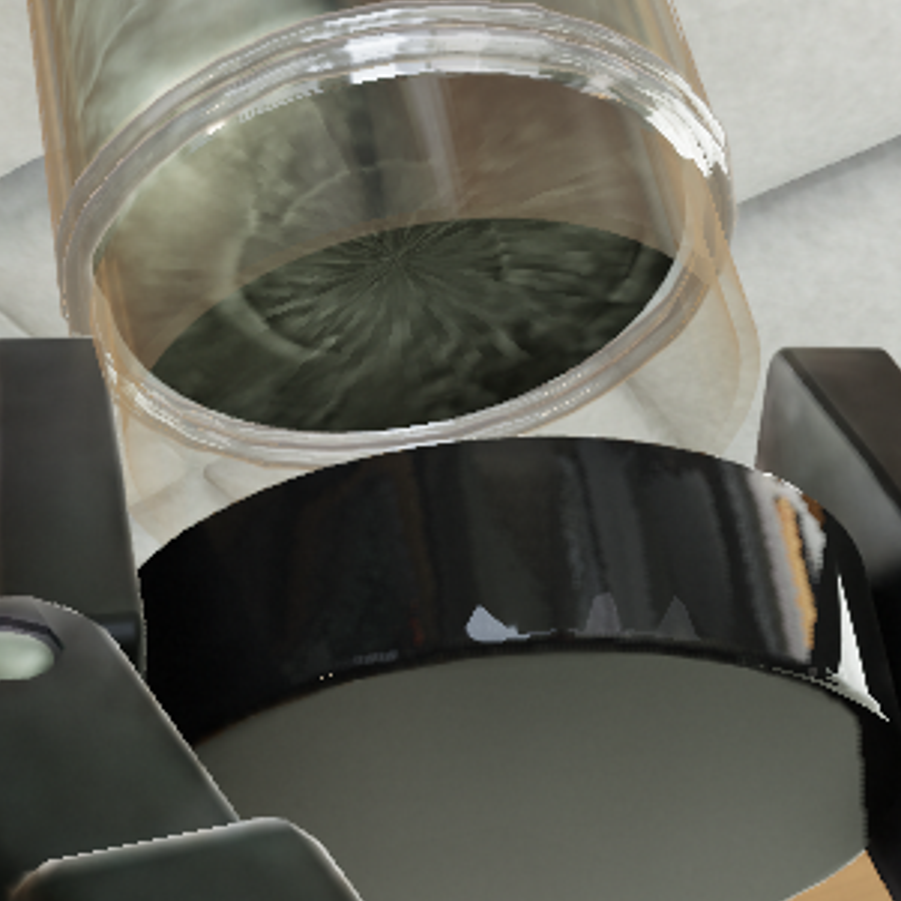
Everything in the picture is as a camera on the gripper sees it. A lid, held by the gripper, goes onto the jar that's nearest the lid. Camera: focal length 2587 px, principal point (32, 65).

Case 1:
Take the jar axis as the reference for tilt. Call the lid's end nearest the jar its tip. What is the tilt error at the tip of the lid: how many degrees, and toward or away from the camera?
3° toward the camera

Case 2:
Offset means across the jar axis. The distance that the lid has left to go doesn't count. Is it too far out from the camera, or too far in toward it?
Too far out from the camera, 5.5 mm.

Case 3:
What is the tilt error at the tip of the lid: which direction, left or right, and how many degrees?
Right, 4°

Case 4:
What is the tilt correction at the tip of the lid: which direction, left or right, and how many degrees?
Left, 4°
